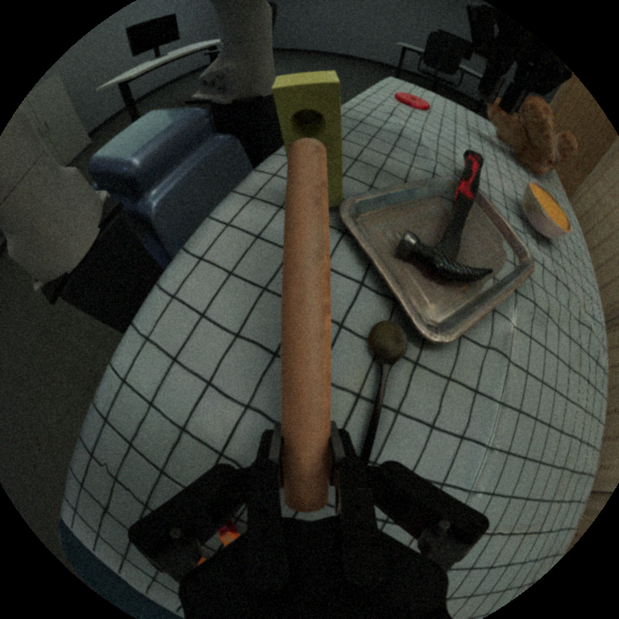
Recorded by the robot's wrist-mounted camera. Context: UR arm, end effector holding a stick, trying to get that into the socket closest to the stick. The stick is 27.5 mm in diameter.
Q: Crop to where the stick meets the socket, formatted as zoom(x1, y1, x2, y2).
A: zoom(200, 70, 390, 260)
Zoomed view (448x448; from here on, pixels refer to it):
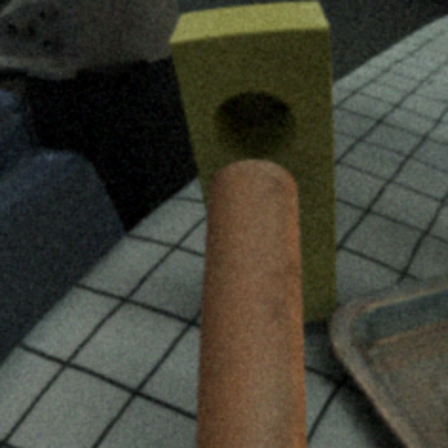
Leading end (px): (253,188)
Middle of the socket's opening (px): (253,127)
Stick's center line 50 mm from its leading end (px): (251,313)
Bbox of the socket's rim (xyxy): [211, 91, 296, 161]
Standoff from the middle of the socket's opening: 29 mm
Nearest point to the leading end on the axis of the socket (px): (253,165)
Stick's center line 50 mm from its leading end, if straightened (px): (252,286)
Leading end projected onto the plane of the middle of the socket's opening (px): (253,149)
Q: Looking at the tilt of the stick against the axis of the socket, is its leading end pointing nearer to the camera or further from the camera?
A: Nearer
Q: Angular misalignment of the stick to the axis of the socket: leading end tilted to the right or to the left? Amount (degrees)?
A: 0°
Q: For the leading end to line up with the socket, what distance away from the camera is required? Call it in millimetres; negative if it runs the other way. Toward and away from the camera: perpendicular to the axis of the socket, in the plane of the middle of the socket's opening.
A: -9
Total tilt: 13°
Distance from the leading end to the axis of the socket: 9 mm
